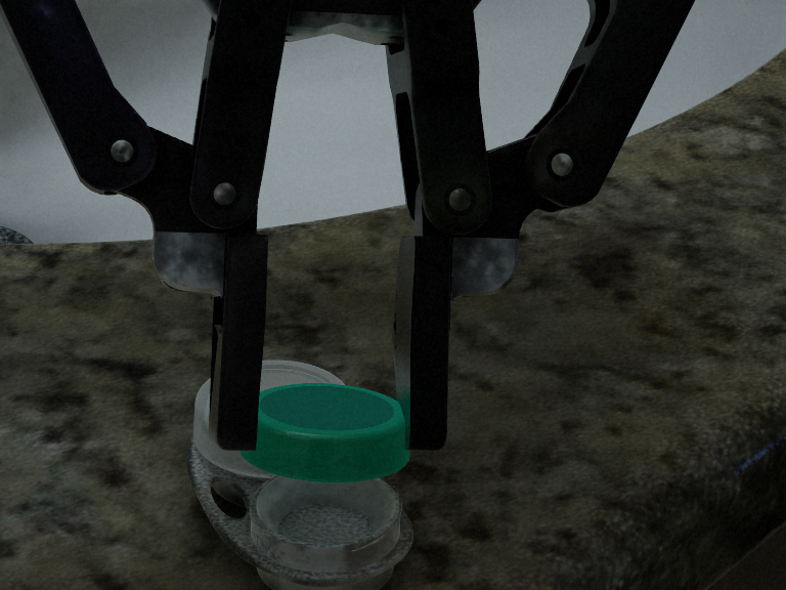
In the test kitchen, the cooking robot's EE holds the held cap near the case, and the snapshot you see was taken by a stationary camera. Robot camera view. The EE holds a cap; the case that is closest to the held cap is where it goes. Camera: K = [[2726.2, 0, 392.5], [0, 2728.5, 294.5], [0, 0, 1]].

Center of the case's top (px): [325, 504]
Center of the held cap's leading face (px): [324, 452]
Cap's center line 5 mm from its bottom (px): [325, 426]
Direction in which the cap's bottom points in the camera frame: [-0.06, 0.96, 0.29]
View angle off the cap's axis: 70 degrees
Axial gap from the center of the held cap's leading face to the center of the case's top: 10.0 mm
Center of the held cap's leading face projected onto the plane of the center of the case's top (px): [324, 499]
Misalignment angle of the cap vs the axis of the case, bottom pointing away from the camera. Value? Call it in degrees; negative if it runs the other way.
-12
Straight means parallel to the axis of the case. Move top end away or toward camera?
toward
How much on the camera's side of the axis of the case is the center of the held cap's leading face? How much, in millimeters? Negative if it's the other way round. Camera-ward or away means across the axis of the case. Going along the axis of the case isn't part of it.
-1.7
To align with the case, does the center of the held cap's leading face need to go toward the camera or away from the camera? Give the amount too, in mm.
1.7 mm toward
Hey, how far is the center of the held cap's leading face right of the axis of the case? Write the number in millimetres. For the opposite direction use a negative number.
-0.3
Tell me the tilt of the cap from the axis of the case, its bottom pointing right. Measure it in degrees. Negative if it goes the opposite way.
-3
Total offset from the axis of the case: 1.7 mm
